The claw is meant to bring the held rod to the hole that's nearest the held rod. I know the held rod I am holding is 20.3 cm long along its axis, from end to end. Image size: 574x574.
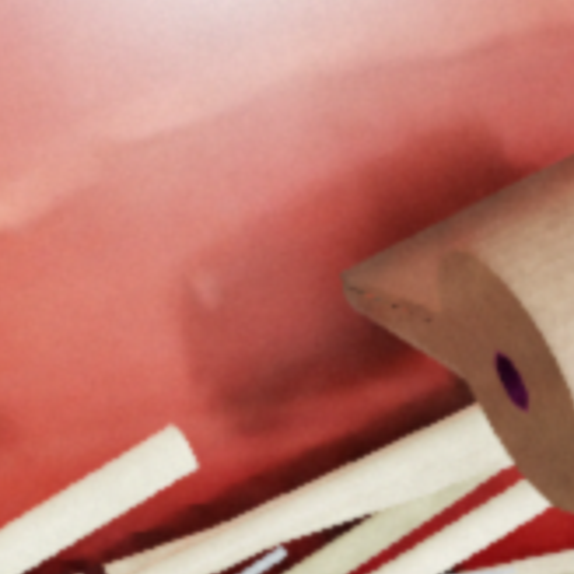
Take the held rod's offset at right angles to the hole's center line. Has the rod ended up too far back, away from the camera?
Yes
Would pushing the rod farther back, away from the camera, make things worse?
Yes
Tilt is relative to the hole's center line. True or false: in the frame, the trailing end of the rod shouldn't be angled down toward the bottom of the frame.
True
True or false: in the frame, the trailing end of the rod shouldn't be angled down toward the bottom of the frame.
True
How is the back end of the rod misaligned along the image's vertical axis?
Tilted down
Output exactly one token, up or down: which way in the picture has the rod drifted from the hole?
up
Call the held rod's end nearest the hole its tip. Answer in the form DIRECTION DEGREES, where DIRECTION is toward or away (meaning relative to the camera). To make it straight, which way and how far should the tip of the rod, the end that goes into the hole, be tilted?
toward 6
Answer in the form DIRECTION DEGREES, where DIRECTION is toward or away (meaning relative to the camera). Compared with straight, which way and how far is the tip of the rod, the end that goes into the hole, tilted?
away 6
